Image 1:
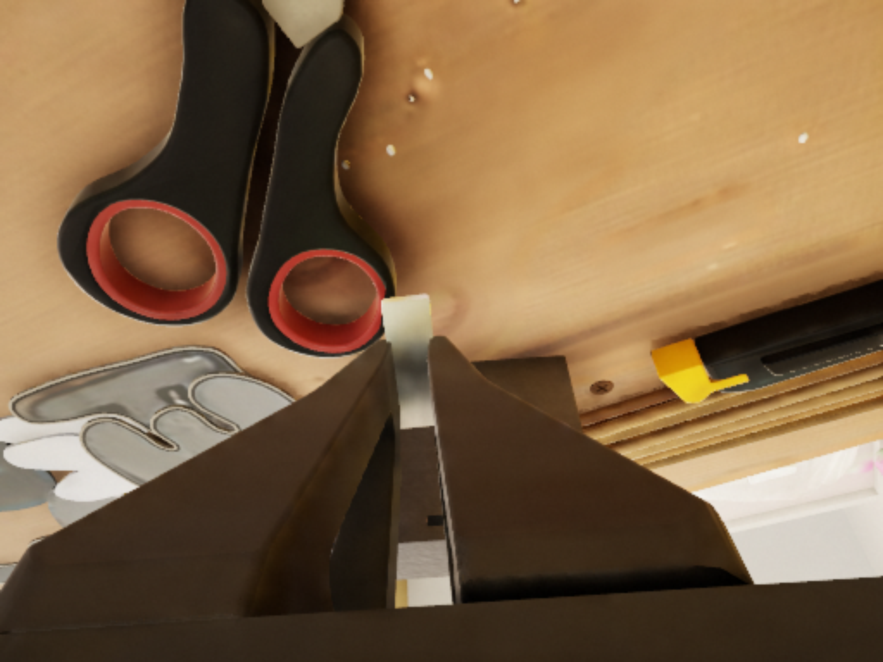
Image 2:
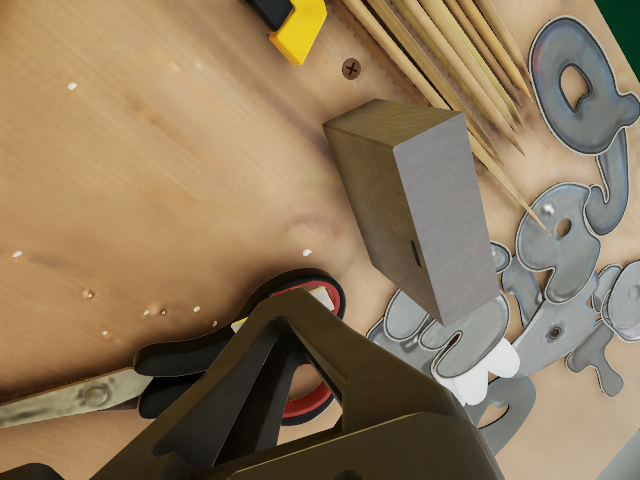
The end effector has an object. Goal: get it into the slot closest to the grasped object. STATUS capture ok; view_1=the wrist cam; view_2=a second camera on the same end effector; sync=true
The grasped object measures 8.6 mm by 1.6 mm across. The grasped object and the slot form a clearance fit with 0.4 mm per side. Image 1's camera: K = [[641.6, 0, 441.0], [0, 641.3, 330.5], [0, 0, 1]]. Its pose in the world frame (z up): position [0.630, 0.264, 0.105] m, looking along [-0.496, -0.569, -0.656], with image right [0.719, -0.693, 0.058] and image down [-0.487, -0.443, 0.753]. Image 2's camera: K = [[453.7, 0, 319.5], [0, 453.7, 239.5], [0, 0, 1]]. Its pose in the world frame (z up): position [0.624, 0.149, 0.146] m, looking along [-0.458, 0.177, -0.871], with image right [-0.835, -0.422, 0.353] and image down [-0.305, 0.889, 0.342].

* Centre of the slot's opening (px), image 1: (448, 519)
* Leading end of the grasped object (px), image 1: (420, 425)
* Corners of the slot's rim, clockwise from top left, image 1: (426, 515), (469, 512), (470, 523), (427, 526)
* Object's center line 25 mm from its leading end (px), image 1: (406, 321)
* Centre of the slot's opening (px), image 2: (415, 253)
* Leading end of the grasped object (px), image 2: (329, 297)
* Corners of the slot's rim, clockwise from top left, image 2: (409, 238), (413, 241), (421, 268), (417, 264)
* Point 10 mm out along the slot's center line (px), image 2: (386, 269)
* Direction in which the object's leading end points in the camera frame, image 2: [0.92, -0.39, -0.05]
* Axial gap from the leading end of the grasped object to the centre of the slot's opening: 27 mm
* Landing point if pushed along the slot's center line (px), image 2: (405, 255)
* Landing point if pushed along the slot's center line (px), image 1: (427, 488)
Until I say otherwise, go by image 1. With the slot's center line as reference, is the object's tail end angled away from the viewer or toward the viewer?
Away
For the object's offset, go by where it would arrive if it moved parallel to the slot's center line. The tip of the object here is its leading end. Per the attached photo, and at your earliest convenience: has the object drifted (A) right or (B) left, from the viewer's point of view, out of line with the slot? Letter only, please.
B
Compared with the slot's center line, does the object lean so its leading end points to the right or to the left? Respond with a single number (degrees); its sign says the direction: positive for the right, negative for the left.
1
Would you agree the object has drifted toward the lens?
No
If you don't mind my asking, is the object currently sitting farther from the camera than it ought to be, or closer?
farther
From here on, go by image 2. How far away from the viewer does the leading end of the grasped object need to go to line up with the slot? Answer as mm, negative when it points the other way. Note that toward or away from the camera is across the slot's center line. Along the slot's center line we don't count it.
-9
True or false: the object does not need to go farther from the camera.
True
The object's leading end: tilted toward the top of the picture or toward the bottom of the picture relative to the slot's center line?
Down
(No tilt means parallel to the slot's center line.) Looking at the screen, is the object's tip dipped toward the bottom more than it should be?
Yes
